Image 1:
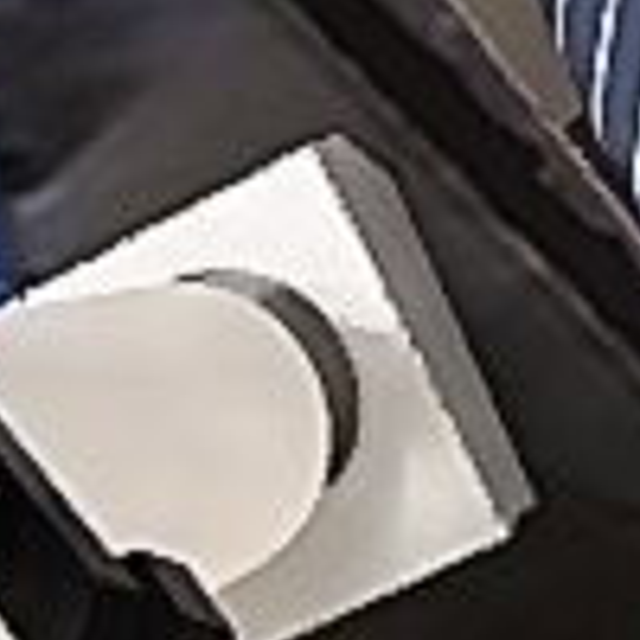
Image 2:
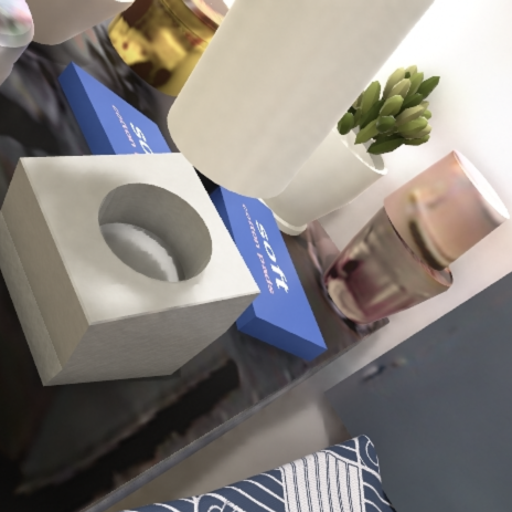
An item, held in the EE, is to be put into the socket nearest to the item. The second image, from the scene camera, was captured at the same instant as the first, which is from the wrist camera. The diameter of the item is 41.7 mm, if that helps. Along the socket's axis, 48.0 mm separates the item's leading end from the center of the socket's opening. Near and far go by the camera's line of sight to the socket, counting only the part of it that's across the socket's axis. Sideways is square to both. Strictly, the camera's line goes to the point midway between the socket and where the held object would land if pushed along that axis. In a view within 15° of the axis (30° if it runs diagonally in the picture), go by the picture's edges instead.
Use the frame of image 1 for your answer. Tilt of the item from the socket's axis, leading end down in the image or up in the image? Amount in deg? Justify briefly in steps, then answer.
Leading end at [183, 433]
30 mm back along its center line: [110, 459]
If it were straight, that would be at [132, 475]
The difference has a component of 13.8 px up in the image
At about 7.73 px/mm, that's 13.8 / 7.73 = 1.8 mm
Its back end leans asin(1.8 / 30) = 3° that way, so its leading end points down in the image
Answer: 3 deg down
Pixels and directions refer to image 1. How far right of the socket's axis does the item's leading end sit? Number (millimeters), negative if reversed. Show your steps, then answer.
Leading end at [183, 433], socket at [226, 404]
Gap along the axis ≈ 48.0 mm
Pushed straight in, it lands at [248, 380]
Its miss has a component of 21.8 px right
Scale that way ≈ 6.2 px/mm
Offset = 21.8 / 6.2 = 3.5 mm
Answer: 3.5
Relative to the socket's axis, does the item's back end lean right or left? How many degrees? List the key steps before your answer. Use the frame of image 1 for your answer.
Leading end at [183, 433]
30 mm back along its center line: [110, 459]
If it were straight, that would be at [132, 475]
The difference has a component of 22.1 px left
At about 7.67 px/mm, that's 22.1 / 7.67 = 2.9 mm
Its back end leans asin(2.9 / 30) = 6° that way, so its leading end points right
Answer: 6 deg left
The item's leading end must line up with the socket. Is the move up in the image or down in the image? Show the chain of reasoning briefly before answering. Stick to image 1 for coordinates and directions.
Leading end at [183, 433], socket at [226, 404]
Gap along the axis ≈ 48.0 mm
Pushed straight in, it lands at [248, 380]
Its miss has a component of 25.1 px up in the image
Scale that way ≈ 6.23 px/mm
Offset = 25.1 / 6.23 = 4.0 mm
Answer: Down
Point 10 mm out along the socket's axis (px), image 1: [213, 414]
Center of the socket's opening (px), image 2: [157, 230]
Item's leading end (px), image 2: [229, 147]
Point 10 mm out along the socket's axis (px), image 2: [168, 212]
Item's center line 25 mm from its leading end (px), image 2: [273, 82]
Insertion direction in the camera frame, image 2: [-0.44, 0.57, 0.69]
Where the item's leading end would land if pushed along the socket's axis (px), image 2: [167, 241]
